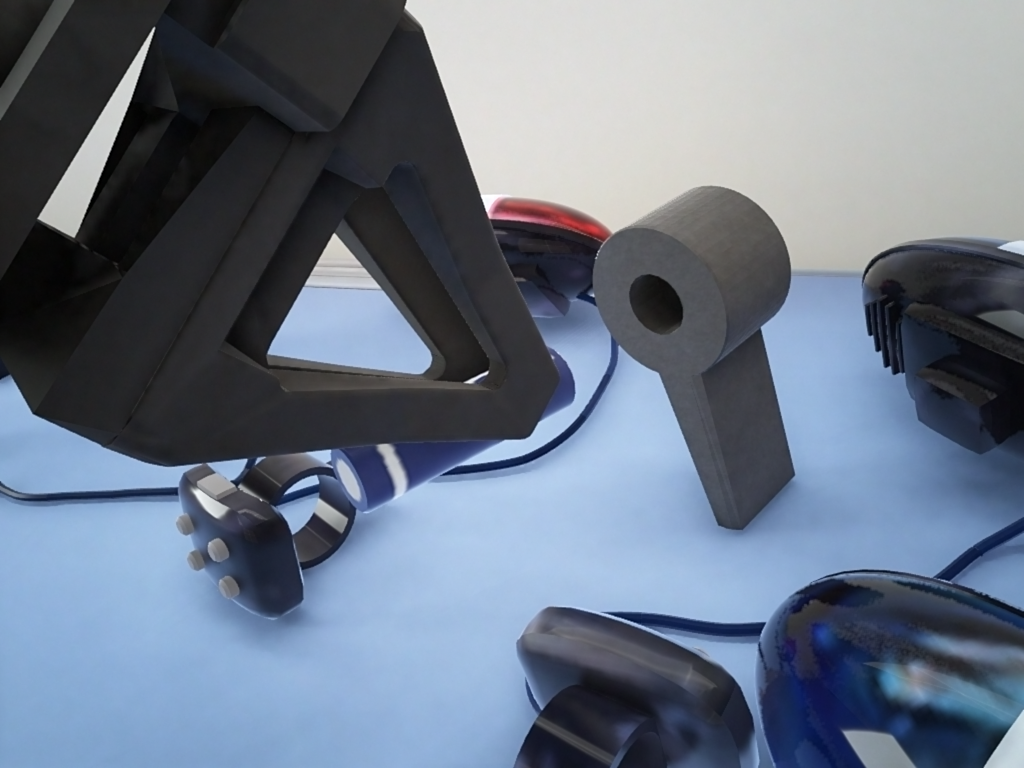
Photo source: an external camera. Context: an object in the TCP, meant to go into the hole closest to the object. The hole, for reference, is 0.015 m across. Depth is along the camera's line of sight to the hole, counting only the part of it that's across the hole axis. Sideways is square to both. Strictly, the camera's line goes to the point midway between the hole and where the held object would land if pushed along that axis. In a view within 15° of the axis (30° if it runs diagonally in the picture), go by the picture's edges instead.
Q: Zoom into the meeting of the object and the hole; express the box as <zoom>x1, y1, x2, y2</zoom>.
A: <zoom>320, 150, 790, 620</zoom>
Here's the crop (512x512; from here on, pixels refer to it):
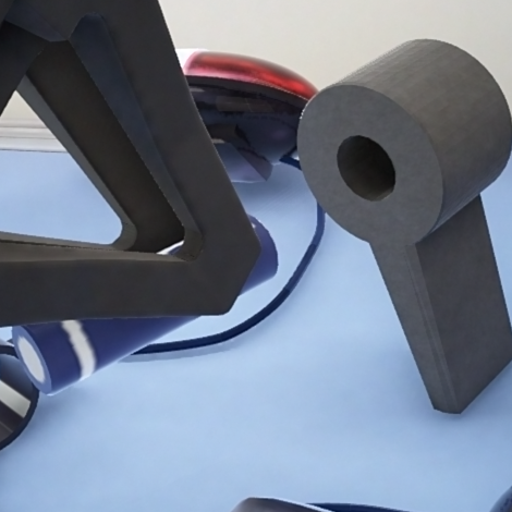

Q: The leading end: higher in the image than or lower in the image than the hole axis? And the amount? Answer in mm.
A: Lower, 0.4 mm

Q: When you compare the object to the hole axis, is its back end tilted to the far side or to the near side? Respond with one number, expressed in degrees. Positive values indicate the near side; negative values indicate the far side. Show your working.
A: If it were straight, the object would be seen about 54° from end-on
It's seen about 58° from end-on
Its back end leans 58 - 54 = 4° to the far side, so its leading end points to the near side
Final answer: -4

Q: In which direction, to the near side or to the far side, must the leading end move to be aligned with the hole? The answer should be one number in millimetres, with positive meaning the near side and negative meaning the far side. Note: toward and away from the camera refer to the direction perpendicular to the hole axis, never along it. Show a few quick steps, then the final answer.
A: Leading end at (260, 244), hole at (365, 168)
Gap along the axis ≈ 32.2 mm
Pushed straight in, it lands at (360, 174)
Its miss has a component of 7.3 px to the far side
Scale that way ≈ 3.37 px/mm
Offset = 7.3 / 3.37 = 2.2 mm
Final answer: +2.2

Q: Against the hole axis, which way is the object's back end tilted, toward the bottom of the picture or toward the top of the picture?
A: Up

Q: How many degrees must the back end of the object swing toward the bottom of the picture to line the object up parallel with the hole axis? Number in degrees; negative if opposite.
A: +7

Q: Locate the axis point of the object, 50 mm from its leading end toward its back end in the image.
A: (31, 358)

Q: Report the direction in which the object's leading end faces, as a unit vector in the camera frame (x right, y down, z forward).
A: [0.78, -0.39, 0.48]

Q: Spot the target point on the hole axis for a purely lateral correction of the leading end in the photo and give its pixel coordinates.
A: (264, 238)

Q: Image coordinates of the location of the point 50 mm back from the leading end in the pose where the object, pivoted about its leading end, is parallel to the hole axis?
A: (55, 385)
